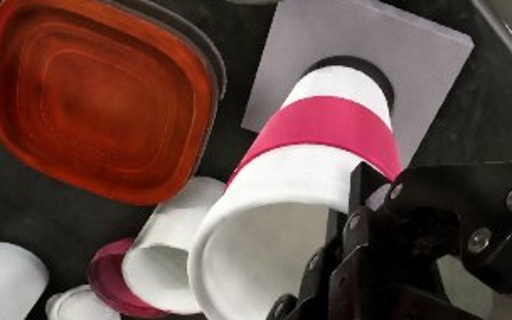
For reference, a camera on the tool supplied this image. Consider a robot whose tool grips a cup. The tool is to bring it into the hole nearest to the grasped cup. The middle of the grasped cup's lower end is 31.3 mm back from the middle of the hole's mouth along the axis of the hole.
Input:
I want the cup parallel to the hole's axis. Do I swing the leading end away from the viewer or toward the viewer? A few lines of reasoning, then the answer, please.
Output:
If it were straight, the cup would be seen about 29° from end-on
It's seen about 25° from end-on
Its rear end leans 29 - 25 = 4° toward the viewer, so its leading end points away from the viewer
Answer: Toward

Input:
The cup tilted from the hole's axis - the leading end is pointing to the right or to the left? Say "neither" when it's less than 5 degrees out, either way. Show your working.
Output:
Leading end at (337, 112)
50 mm back along its center line: (330, 149)
If it were straight, that would be at (331, 153)
The difference has a component of 1.8 px to the left
At about 1.72 px/mm, that's 1.8 / 1.72 = 1.0 mm
Its rear end leans asin(1.0 / 50) = 1° that way, so its leading end points to the right
Answer: neither

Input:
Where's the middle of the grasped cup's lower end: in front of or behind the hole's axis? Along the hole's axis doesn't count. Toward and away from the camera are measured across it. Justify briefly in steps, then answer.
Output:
Leading end at (337, 112), hole at (344, 102)
Gap along the axis ≈ 31.3 mm
Pushed straight in, it lands at (340, 92)
Its miss has a component of 9.9 px toward the viewer
Scale that way ≈ 1.22 px/mm
Offset = 9.9 / 1.22 = 8.1 mm
Answer: In front

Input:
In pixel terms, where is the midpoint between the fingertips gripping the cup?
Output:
(367, 189)

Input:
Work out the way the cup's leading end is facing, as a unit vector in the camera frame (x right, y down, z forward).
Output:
[0.11, -0.45, 0.88]
